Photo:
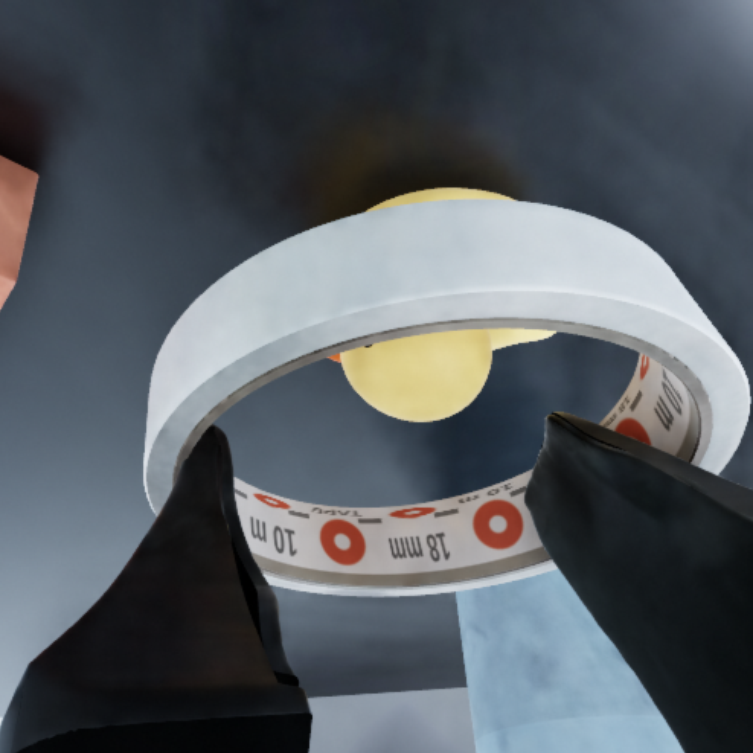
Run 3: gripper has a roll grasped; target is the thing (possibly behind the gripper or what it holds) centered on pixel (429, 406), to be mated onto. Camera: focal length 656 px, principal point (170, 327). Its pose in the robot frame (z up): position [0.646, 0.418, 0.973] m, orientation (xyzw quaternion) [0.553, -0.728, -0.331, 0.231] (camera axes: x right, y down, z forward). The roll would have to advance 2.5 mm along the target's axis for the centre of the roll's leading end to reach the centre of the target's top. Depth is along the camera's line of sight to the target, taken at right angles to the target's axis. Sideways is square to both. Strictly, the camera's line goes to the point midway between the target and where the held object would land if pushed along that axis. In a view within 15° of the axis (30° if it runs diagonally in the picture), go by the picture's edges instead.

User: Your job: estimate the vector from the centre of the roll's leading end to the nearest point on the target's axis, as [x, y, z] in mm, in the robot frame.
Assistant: [-6.7, -6.2, 0.0]
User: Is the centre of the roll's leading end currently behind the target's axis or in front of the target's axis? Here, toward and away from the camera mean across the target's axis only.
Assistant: In front
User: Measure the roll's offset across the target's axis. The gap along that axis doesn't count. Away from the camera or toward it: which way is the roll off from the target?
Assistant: toward
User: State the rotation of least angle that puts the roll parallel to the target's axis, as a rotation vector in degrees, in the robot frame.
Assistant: [0, -1, 0]
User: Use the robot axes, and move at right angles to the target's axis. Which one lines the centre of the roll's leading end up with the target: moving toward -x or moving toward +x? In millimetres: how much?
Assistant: 6.7 mm -x
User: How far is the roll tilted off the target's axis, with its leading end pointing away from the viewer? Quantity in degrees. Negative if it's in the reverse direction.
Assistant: 1.2
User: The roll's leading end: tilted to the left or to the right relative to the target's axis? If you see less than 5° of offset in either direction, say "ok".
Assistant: ok
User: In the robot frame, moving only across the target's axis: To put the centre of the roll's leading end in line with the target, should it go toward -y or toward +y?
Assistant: -y
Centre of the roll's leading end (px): (396, 401)
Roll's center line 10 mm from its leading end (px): (408, 448)
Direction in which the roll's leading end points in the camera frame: [0.03, -0.72, 0.69]
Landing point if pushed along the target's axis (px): (394, 390)
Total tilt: 1.3°
